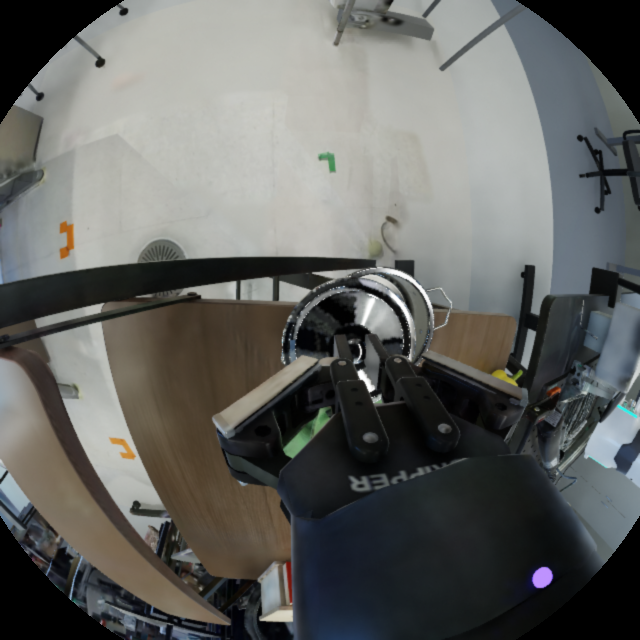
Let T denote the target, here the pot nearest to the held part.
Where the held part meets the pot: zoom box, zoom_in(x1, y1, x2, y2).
zoom_in(100, 200, 440, 540)
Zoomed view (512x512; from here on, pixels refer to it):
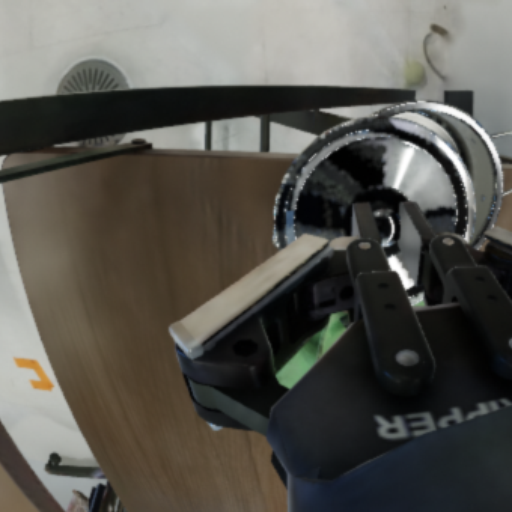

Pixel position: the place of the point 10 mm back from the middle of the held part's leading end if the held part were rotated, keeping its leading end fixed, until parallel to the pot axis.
(384, 229)

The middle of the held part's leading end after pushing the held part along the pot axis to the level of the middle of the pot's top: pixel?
(375, 217)

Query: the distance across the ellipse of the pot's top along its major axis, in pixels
198 px

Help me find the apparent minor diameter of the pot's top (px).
174 px

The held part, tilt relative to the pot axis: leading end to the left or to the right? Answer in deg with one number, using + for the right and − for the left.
3

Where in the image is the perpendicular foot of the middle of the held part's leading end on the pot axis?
(423, 205)

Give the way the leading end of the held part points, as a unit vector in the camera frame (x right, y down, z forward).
[-0.09, -0.18, 0.98]

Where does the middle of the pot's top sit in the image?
(419, 201)

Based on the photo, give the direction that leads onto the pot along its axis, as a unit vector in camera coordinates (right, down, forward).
[-0.15, -0.28, 0.95]

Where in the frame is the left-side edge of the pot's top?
(318, 207)

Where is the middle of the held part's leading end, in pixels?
(378, 221)

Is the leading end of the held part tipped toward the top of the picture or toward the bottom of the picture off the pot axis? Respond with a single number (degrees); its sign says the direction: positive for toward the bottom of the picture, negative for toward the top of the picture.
6

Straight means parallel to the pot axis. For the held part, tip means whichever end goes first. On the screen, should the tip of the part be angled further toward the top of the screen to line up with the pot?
Yes

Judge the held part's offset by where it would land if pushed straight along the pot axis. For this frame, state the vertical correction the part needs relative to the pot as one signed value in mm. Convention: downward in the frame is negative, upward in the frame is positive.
+6.9 mm

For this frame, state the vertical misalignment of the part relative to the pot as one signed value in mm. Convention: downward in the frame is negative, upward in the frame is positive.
-6.9 mm

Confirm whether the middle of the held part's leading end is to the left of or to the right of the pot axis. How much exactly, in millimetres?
Left, 22.0 mm

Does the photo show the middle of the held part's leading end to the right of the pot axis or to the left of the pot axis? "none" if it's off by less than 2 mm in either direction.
Left

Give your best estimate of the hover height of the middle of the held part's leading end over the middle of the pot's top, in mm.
5.2 mm
